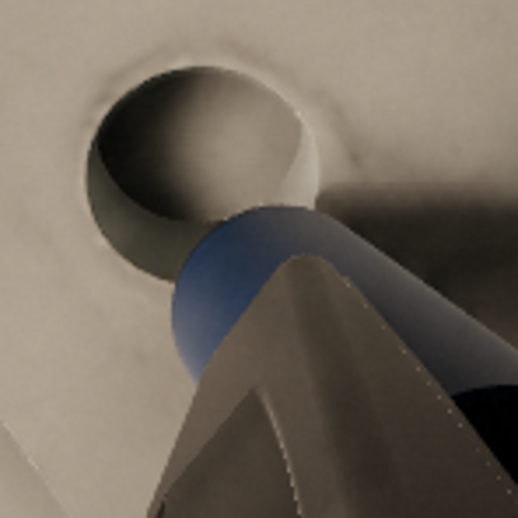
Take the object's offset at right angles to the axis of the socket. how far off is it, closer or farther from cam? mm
farther, 8 mm

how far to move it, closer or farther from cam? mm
closer, 8 mm

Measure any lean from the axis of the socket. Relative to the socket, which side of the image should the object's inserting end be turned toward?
Right

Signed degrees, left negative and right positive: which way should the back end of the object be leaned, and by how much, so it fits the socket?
-8.8°

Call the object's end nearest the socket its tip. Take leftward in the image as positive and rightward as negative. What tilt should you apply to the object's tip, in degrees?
-8.8°

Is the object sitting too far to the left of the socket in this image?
No

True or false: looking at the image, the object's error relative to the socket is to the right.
True

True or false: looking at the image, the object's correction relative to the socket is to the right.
False

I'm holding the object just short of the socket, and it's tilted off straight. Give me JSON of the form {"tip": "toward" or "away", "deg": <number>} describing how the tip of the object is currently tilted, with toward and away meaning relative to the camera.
{"tip": "away", "deg": 9.8}
